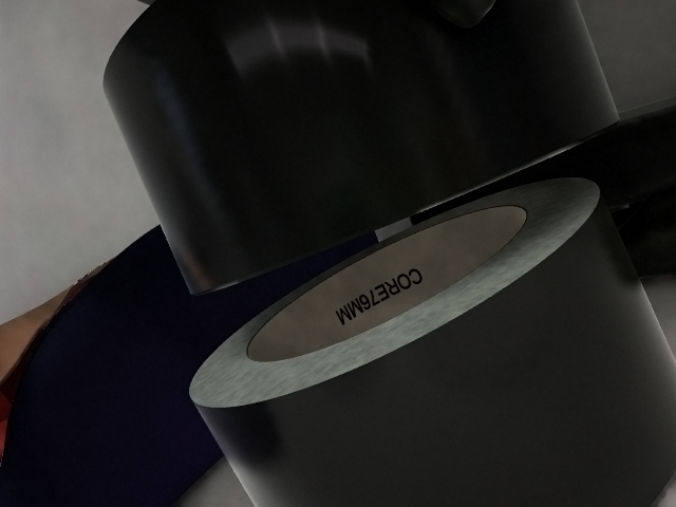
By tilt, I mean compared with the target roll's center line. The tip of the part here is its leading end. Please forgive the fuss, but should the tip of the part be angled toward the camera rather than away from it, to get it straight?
No
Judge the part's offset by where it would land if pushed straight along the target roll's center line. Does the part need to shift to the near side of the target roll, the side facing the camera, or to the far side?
near
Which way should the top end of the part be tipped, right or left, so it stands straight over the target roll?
It should be tipped left.
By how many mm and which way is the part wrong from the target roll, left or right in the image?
10.6 mm right
